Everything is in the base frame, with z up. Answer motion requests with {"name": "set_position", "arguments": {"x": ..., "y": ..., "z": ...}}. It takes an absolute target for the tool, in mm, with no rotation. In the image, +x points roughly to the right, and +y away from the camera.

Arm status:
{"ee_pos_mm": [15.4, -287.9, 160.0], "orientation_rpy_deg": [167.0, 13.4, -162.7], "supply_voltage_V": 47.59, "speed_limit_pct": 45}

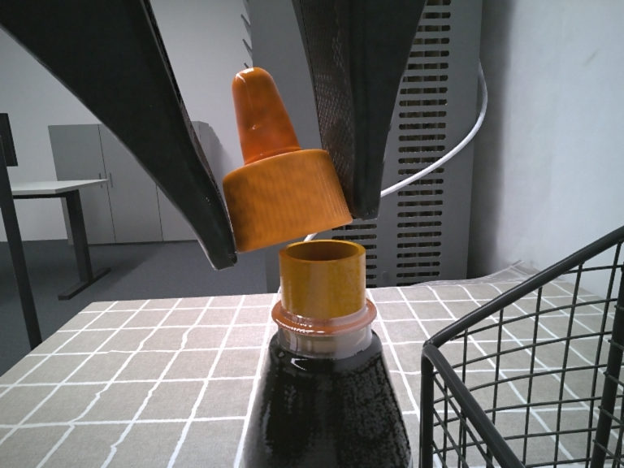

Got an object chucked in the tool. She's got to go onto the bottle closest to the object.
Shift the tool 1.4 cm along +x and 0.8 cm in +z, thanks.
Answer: {"name": "set_position", "arguments": {"x": 29.4, "y": -287.9, "z": 168.0}}

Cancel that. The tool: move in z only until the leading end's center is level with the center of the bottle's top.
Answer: {"name": "set_position", "arguments": {"x": 15.4, "y": -287.9, "z": 154.2}}
